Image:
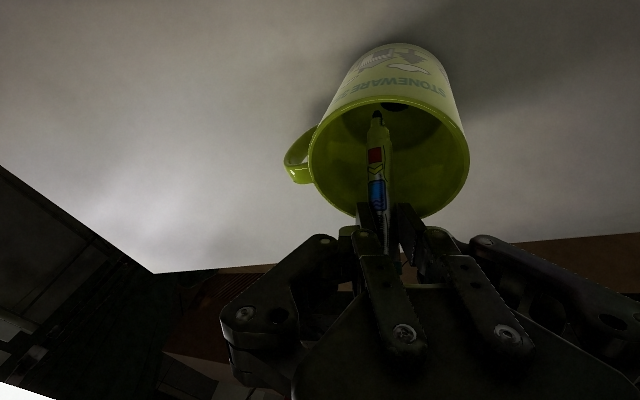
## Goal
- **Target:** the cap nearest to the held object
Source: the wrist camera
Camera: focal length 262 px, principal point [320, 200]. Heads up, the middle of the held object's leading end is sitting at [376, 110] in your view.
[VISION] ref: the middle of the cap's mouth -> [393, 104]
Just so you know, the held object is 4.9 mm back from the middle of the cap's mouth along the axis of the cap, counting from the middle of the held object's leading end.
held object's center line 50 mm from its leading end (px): [380, 180]
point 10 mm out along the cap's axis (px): [390, 117]
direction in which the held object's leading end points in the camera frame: [0.00, -0.98, 0.22]
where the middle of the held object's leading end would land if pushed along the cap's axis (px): [378, 104]
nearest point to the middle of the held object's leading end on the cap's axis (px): [391, 111]
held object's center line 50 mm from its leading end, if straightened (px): [359, 179]
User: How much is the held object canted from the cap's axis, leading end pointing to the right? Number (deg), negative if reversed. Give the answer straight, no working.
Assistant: -15.4
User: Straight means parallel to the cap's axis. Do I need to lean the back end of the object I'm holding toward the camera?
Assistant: No.
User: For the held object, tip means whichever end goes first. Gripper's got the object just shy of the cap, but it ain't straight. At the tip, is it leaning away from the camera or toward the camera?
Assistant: Away
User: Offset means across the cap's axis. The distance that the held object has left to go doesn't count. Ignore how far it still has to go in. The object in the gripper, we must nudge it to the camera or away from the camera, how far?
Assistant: To the camera, 3.1 mm.
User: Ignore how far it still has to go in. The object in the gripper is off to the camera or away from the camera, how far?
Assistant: Away from the camera, 3.1 mm.
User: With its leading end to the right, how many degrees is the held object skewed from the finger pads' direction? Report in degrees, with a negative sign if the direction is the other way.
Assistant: -0.4
